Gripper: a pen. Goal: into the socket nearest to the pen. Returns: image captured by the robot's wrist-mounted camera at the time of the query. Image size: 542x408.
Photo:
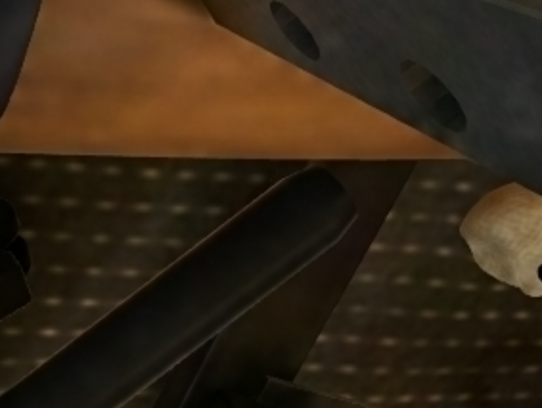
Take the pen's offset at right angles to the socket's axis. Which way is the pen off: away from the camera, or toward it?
toward
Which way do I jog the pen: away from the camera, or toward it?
away
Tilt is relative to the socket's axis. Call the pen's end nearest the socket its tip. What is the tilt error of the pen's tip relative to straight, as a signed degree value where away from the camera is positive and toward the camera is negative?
+4°
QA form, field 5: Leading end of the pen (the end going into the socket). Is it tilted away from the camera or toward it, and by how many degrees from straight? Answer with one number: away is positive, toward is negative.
4°
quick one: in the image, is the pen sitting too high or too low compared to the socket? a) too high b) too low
b
